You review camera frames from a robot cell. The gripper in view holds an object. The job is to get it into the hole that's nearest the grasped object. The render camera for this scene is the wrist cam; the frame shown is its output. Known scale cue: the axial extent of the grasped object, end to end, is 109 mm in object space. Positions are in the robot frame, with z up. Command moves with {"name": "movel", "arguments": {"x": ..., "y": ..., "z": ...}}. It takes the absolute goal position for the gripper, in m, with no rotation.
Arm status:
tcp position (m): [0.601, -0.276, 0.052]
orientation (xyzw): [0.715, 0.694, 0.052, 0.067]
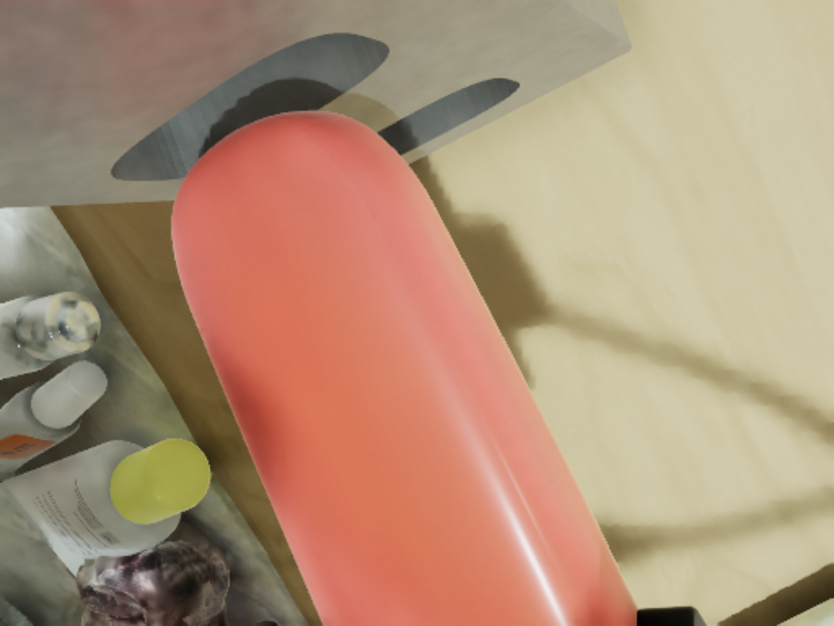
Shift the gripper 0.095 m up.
{"name": "movel", "arguments": {"x": 0.601, "y": -0.276, "z": 0.147}}
